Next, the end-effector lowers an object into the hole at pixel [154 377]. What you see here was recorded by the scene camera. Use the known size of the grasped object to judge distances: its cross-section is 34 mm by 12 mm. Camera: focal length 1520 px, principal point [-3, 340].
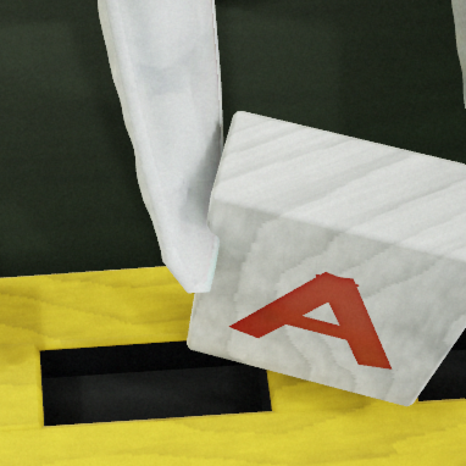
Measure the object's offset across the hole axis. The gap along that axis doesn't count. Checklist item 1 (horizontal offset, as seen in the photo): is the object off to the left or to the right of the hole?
Right

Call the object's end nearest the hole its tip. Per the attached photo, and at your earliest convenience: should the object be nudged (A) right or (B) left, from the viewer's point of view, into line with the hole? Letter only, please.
B

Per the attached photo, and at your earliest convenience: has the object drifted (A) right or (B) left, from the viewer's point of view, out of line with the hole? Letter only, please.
A

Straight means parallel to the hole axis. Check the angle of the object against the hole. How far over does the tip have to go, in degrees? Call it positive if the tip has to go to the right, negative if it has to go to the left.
+2°

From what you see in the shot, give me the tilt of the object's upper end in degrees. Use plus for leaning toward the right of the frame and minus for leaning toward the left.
2°

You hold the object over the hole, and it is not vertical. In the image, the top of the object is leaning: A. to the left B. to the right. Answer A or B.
B

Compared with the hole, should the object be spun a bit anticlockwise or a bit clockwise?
anticlockwise

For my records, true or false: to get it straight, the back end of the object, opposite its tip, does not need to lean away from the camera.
False

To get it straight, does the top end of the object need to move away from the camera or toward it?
Away

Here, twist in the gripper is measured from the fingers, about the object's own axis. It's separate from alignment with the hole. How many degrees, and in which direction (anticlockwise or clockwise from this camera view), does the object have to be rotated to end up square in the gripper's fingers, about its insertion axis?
19°, anticlockwise
